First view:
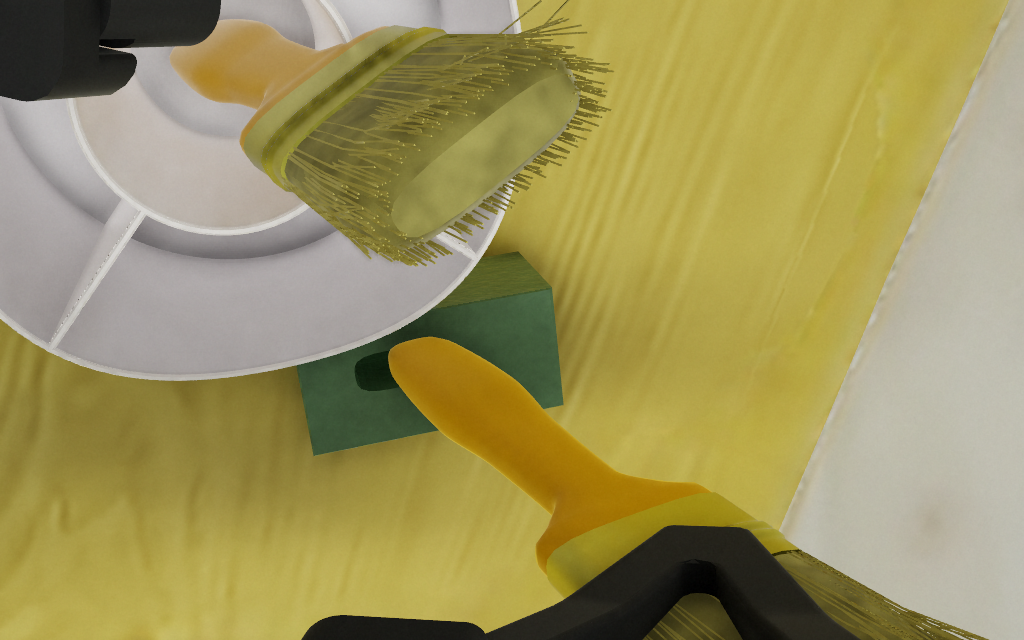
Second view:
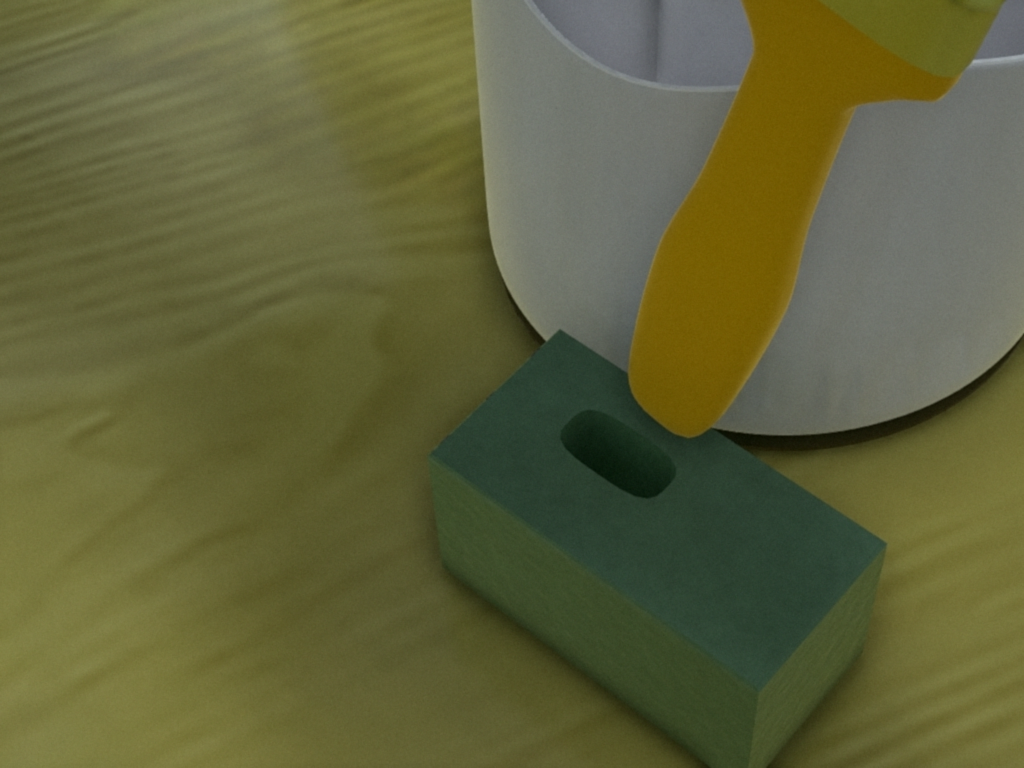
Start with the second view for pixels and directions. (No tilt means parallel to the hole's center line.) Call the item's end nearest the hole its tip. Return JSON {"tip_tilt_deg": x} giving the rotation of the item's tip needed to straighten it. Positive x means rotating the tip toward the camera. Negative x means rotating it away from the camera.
{"tip_tilt_deg": 7}

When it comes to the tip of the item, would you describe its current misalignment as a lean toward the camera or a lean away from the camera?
Away

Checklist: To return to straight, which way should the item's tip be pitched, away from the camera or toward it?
The tip should be pitched 7° toward the camera.

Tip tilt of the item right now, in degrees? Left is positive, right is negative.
+10°

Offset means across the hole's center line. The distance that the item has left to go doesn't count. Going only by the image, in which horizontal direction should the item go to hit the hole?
Leftward

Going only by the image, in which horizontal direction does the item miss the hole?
Rightward

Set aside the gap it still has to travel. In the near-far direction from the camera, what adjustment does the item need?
Move it nearer the camera.

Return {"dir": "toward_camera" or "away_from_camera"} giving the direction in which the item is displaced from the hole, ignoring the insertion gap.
{"dir": "away_from_camera"}

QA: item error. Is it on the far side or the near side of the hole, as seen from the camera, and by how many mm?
Far side, 4 mm
